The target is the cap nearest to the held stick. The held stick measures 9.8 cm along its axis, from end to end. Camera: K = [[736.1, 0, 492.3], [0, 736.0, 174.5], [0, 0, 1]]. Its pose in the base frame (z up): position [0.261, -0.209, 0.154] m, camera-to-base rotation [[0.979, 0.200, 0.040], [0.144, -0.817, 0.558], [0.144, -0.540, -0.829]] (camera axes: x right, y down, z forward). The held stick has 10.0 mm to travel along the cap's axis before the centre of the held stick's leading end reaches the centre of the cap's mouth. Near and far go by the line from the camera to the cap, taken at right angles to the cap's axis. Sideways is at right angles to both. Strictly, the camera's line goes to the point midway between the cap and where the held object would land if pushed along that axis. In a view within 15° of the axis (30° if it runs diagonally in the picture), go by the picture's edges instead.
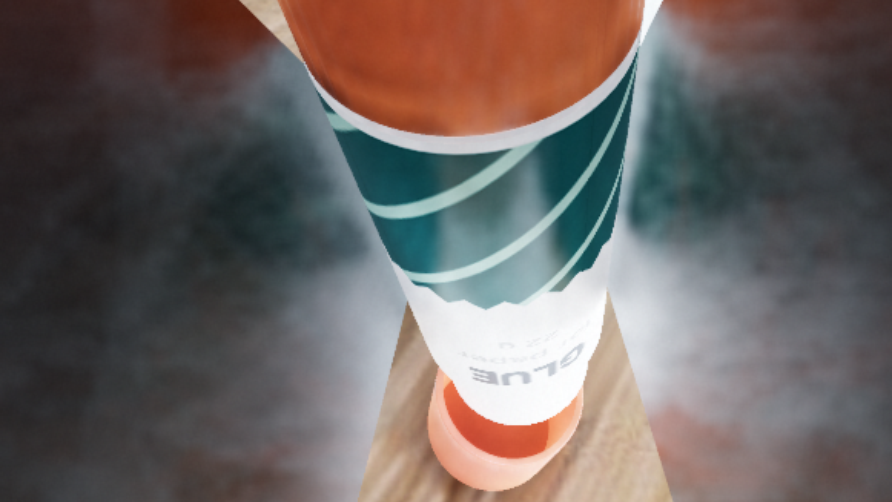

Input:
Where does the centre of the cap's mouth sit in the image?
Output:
[510, 387]

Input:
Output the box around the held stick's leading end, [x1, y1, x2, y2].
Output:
[448, 289, 587, 424]

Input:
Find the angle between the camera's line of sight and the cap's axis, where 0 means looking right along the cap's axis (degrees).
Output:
19

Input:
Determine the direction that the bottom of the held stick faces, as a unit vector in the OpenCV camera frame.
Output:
[0.08, 0.54, 0.84]

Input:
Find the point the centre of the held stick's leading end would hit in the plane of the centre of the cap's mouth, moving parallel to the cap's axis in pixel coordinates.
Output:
[508, 372]

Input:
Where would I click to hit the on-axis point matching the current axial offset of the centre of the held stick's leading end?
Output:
[520, 369]

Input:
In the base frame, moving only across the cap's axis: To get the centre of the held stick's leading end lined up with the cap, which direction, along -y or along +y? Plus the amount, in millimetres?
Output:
2.6 mm -y

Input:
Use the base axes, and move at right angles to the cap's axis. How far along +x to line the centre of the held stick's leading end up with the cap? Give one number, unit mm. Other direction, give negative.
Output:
0.8

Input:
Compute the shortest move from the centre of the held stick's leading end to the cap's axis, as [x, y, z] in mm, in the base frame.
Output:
[0.8, -2.6, 0.0]

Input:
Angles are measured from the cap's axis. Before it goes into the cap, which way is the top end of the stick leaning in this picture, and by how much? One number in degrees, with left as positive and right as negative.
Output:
11°

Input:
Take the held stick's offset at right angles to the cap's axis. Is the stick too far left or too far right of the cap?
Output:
left

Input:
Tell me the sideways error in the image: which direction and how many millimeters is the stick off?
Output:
Left, 1.6 mm

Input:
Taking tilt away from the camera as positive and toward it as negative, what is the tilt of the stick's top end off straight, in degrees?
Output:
-6°

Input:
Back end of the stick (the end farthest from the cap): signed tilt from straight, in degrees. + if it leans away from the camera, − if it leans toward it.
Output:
-6°

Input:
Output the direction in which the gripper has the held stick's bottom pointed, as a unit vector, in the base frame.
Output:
[0.21, 0.04, -0.98]

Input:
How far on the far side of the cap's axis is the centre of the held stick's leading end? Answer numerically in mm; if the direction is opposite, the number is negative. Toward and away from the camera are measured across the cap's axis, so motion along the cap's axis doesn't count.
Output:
2.2

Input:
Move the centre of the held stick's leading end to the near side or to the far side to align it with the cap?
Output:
Near side
